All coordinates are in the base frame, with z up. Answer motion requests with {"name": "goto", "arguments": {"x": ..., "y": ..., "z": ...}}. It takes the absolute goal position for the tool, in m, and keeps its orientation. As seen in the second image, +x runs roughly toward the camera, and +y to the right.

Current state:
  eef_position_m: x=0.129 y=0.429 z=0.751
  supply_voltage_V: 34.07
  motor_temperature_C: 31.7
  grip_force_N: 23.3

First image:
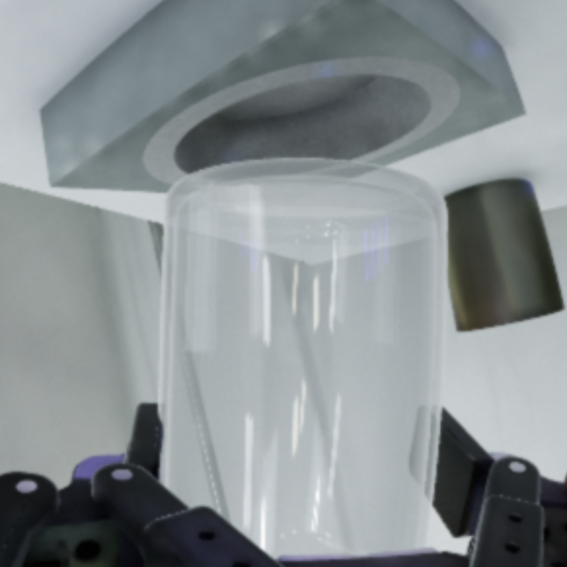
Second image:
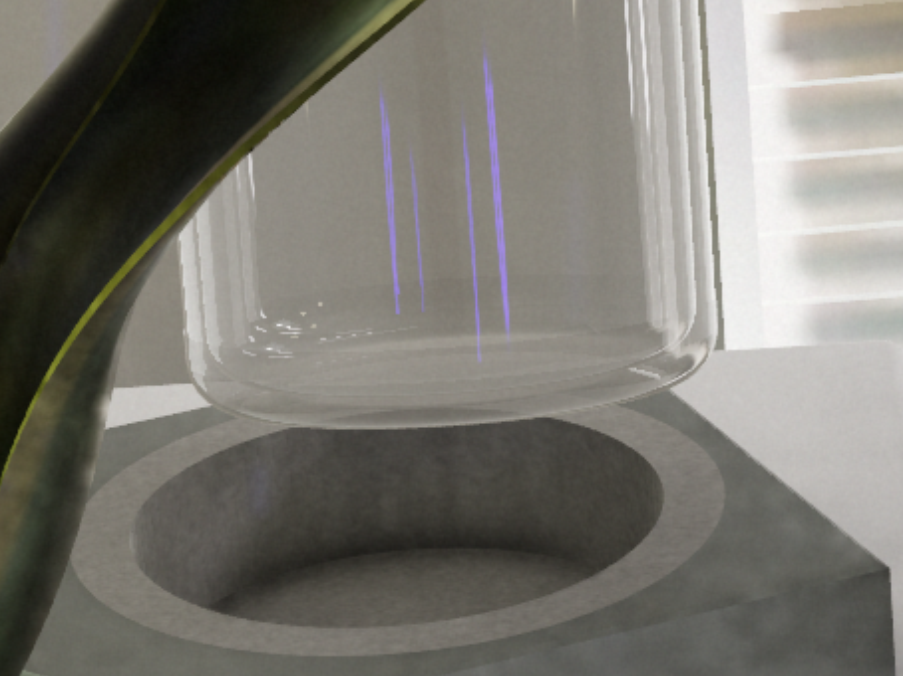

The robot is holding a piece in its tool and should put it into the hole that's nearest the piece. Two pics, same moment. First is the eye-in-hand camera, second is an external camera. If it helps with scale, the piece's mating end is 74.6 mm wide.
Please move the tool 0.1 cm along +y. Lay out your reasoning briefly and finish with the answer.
Now at x=0.129 y=0.429 z=0.751
Move by x=0.000 y=0.001 z=0.000
x: 0.129 + 0.000 = 0.129
y: 0.429 + 0.001 = 0.430
z: 0.751 + 0.000 = 0.751
Answer: {"name": "goto", "arguments": {"x": 0.129, "y": 0.430, "z": 0.751}}

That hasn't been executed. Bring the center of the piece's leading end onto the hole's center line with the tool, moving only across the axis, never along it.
{"name": "goto", "arguments": {"x": 0.129, "y": 0.419, "z": 0.751}}
